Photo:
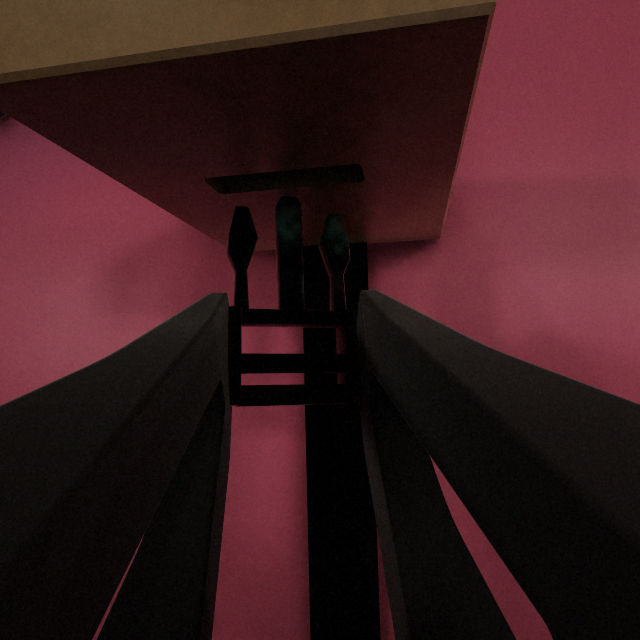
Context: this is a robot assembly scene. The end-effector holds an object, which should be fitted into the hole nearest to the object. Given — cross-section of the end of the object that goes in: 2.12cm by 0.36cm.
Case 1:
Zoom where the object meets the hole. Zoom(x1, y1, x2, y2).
zoom(70, 110, 460, 500)
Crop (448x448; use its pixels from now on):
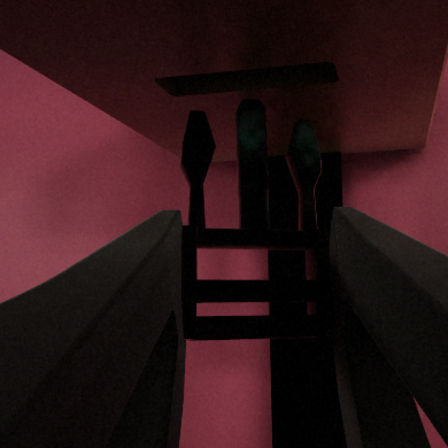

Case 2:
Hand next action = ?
Tilt the object's back end 6.8 degrees further from the camera, pivoting on its leading end. Roll it 26.3 degrees anticlockwise, as seen from its back end. Shift the object 7.1 mm nearer to the camera. Then guide it straight in.

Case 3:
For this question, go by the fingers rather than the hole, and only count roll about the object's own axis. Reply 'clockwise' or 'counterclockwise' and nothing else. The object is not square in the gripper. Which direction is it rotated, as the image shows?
clockwise

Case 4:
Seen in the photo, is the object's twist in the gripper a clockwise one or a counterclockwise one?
It's a clockwise twist.
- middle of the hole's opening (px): (247, 80)
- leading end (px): (250, 103)
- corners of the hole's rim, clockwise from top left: (151, 78), (333, 61), (339, 82), (172, 96)
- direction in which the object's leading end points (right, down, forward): [-0.04, -0.98, 0.20]
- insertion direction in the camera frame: [-0.02, -1.00, 0.08]
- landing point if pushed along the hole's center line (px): (250, 97)
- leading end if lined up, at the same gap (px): (247, 87)
